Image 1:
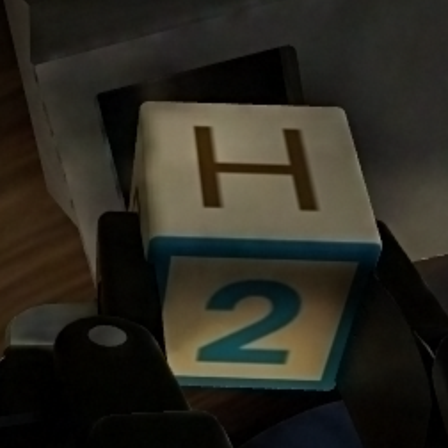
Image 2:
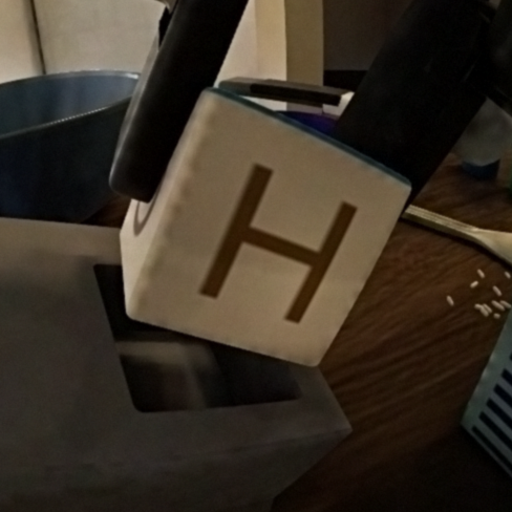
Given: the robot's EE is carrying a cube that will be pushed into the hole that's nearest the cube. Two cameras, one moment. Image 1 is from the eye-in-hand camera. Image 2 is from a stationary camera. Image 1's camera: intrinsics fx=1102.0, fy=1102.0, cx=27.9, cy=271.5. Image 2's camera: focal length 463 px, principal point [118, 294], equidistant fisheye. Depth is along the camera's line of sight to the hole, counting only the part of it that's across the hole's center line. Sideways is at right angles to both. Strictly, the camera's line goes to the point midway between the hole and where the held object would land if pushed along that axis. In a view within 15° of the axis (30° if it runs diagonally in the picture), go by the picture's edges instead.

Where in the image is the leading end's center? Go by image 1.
[227, 178]

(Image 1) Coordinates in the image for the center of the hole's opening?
[210, 159]

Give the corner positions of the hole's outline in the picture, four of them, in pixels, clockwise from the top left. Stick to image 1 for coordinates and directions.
[91, 95], [295, 42], [322, 219], [135, 263]

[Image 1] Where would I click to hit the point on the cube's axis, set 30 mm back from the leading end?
[248, 319]

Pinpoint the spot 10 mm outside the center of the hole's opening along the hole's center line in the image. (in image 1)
[220, 187]

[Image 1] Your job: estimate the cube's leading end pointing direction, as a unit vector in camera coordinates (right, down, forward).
[0.03, -0.71, 0.70]

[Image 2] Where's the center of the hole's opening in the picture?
[197, 329]

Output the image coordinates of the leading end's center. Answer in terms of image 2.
[208, 296]

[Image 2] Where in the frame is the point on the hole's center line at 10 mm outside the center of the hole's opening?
[221, 288]

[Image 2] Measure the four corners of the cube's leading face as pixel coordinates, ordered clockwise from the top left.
[117, 236], [260, 281], [318, 371], [123, 320]

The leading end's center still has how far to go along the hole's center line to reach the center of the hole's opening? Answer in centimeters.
0.81 cm

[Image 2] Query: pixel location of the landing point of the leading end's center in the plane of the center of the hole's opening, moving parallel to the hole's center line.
[189, 330]

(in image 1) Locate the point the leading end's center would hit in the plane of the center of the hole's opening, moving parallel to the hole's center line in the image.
[220, 156]

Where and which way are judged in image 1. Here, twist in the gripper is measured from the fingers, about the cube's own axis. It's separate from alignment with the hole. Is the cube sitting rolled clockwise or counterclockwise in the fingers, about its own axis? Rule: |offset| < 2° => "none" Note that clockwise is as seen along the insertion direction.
none

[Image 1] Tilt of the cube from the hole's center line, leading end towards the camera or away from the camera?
Towards

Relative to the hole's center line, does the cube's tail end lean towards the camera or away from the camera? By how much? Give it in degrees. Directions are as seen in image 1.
Away, 12.0°

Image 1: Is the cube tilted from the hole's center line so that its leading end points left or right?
Right

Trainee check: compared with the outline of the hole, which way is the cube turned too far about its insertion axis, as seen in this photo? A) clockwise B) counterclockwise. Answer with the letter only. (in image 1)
A

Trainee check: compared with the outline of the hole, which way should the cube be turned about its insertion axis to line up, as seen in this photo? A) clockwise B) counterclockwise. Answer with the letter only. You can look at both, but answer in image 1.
B

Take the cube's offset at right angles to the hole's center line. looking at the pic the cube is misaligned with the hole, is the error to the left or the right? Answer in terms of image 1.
to the right
